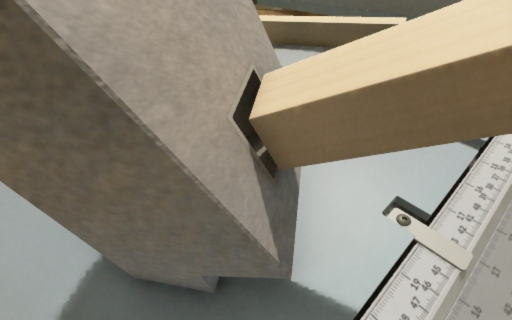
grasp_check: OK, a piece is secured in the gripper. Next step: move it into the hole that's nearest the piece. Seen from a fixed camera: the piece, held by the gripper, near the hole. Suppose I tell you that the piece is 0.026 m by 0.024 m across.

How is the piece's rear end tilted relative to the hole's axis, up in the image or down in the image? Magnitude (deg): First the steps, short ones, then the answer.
Leading end at (271, 121)
50 mm back along its center line: (443, 76)
If it were straight, that would be at (442, 69)
The difference has a component of 6.8 px down in the image
At about 3.87 px/mm, that's 6.8 / 3.87 = 1.8 mm
Its rear end leans asin(1.8 / 50) = 2° that way, so its leading end points up in the image
Final answer: 2 degrees down

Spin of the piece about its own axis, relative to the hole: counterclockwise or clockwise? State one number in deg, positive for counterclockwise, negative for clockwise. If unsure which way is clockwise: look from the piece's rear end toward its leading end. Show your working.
Across its leading end, its midline runs from (256, 94) to (283, 144)
Matched to the hole, that would run from (256, 93) to (283, 145)
So it's rolled about 2° counterclockwise
Final answer: 2

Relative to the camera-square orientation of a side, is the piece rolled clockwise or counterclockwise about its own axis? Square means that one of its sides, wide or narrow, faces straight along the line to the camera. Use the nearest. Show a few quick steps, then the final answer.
Across its leading end, its midline runs from (256, 94) to (283, 144)
Square to the camera, that would run from (263, 88) to (279, 153)
So it's rolled about 35° counterclockwise
Final answer: Counterclockwise

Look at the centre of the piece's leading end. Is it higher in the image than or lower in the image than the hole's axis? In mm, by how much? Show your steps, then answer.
Leading end at (271, 121), hole at (263, 122)
Gap along the axis ≈ 2.1 mm
Pushed straight in, it lands at (266, 123)
Its miss has a component of 1.2 px down in the image
Scale that way ≈ 2.81 px/mm
Offset = 1.2 / 2.81 = 0.4 mm
Final answer: 0.4 mm lower

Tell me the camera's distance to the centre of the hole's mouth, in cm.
8.5 cm

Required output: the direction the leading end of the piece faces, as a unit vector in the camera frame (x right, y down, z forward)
[-0.87, 0.16, 0.46]
